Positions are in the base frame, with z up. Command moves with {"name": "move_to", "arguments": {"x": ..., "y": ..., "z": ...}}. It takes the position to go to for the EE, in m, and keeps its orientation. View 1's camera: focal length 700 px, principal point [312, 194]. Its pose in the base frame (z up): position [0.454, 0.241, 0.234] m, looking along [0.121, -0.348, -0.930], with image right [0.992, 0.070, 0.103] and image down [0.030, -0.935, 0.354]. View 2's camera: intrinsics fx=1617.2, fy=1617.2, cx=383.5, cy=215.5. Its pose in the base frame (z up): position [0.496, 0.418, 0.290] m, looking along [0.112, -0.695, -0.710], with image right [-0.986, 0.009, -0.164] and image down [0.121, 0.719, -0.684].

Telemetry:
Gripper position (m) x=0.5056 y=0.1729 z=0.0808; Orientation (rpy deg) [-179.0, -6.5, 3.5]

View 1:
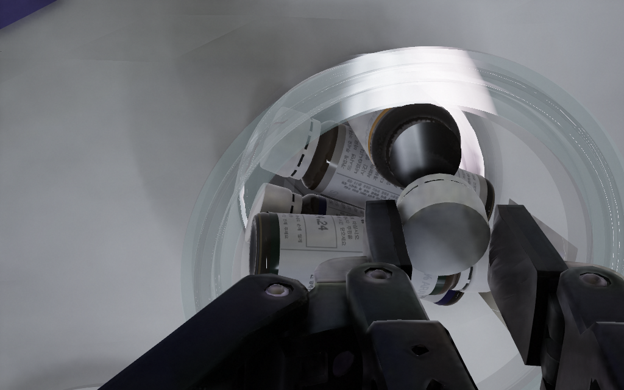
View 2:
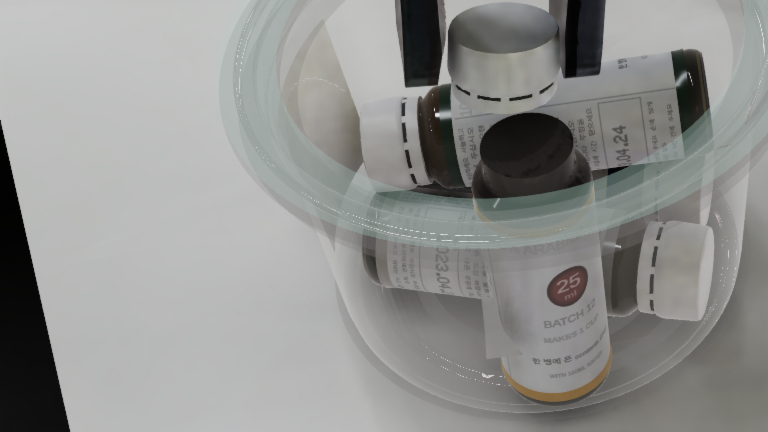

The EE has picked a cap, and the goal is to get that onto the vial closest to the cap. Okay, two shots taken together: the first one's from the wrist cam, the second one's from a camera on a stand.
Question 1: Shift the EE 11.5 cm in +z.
{"name": "move_to", "arguments": {"x": 0.5056, "y": 0.1729, "z": 0.1958}}
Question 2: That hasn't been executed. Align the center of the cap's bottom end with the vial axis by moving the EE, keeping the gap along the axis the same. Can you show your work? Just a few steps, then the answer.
Now at x=0.5056 y=0.1729 z=0.0808
Move by x=-0.0030 y=0.0117 z=0.0000
x: 0.5056 - 0.0030 = 0.5026
y: 0.1729 + 0.0117 = 0.1846
z: 0.0808 + 0.0000 = 0.0808
Answer: {"name": "move_to", "arguments": {"x": 0.5026, "y": 0.1846, "z": 0.0808}}
